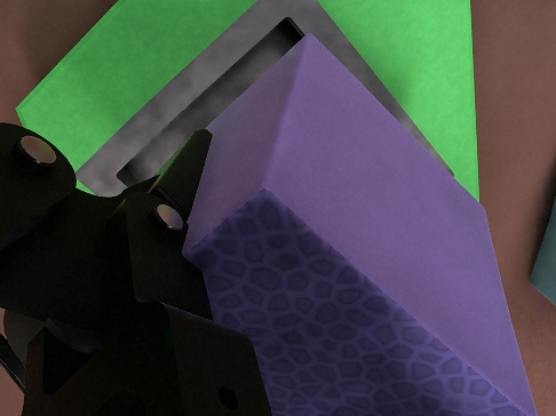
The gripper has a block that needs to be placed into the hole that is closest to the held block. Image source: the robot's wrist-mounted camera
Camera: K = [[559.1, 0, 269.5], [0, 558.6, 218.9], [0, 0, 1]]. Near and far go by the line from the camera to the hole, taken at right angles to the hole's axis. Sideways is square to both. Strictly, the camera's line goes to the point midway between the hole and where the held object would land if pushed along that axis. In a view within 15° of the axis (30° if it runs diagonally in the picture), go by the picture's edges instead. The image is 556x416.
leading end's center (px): (307, 198)
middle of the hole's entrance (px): (275, 175)
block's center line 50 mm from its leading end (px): (281, 354)
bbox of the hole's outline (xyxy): [114, 9, 422, 308]
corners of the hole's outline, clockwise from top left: (114, 175), (284, 9), (422, 176), (268, 308)
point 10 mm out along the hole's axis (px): (281, 188)
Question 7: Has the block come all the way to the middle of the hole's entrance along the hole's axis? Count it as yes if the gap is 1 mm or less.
no
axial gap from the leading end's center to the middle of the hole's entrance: 23.6 mm
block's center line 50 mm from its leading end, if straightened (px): (372, 308)
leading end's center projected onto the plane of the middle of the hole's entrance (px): (289, 167)
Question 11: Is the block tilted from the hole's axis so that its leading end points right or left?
right
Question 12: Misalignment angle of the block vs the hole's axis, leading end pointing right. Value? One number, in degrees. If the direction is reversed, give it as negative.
21
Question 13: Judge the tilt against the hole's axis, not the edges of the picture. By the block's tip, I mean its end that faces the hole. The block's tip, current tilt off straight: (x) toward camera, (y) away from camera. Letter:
x
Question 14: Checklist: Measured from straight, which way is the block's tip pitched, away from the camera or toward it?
The tip is pitched 3° toward the camera.
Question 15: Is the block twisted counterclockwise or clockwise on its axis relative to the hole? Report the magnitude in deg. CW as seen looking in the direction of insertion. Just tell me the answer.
counterclockwise, 6 deg
